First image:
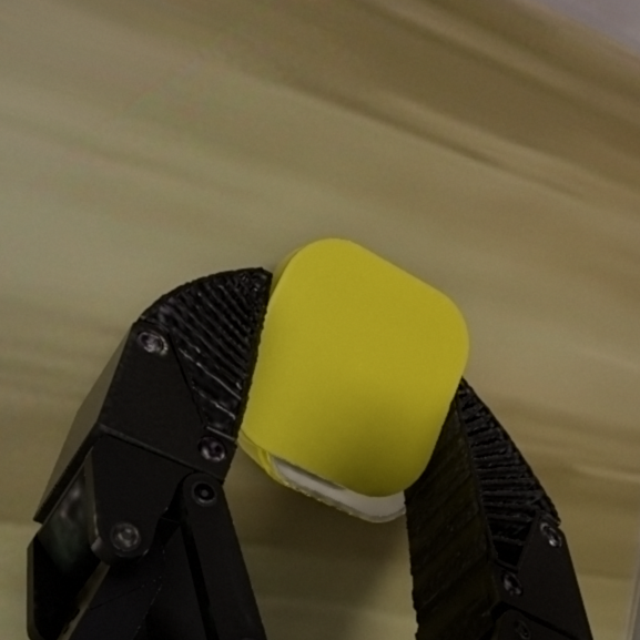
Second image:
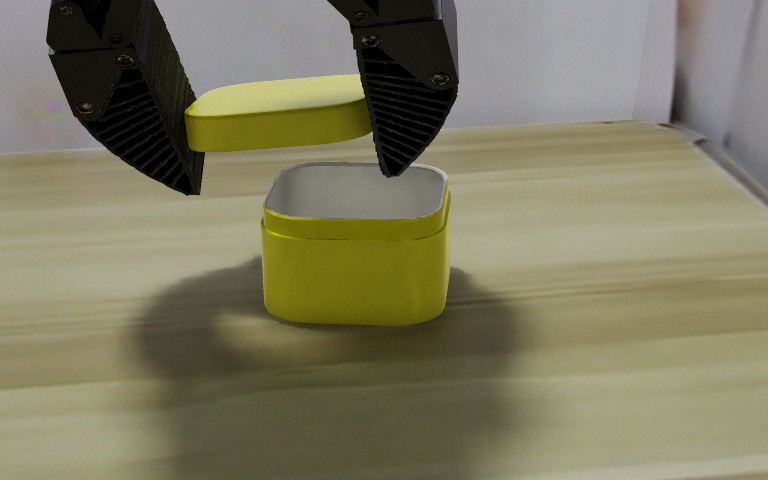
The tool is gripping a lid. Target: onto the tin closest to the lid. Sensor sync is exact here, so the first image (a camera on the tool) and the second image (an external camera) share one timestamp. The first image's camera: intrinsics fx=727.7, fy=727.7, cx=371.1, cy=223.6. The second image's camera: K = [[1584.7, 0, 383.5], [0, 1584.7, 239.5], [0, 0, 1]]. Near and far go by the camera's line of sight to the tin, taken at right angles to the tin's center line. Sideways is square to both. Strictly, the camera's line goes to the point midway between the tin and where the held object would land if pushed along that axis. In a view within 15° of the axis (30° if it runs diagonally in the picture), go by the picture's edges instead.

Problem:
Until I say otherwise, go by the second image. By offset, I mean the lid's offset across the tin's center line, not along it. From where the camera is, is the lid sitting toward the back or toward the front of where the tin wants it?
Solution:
back
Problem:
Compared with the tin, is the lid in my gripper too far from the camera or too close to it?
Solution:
It's too far from the camera.
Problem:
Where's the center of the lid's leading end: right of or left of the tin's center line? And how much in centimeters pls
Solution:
2.08 cm left
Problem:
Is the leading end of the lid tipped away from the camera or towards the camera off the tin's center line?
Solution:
Towards
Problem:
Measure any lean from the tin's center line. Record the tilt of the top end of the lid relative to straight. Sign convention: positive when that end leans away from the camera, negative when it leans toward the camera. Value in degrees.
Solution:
6°
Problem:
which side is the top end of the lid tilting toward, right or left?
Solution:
left
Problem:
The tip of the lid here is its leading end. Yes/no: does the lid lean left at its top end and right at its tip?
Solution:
yes
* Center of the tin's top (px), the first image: (370, 416)
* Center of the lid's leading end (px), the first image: (343, 365)
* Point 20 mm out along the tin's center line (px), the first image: (402, 432)
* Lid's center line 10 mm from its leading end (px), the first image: (357, 365)
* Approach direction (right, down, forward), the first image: [-0.43, 0.03, 0.90]
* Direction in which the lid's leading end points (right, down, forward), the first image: [-0.39, 0.17, 0.90]
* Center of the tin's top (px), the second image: (357, 189)
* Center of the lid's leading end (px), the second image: (287, 129)
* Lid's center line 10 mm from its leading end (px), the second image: (283, 96)
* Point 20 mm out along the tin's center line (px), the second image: (356, 125)
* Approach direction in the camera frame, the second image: [0.01, 0.93, 0.36]
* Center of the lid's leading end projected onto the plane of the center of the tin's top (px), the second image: (289, 178)
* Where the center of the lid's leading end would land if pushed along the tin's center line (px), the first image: (321, 357)
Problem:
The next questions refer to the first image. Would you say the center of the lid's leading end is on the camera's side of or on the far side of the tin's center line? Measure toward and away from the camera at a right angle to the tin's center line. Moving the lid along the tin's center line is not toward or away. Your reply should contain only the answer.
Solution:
Camera's side
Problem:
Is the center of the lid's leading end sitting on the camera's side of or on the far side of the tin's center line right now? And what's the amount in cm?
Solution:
2.15 cm to the camera's side
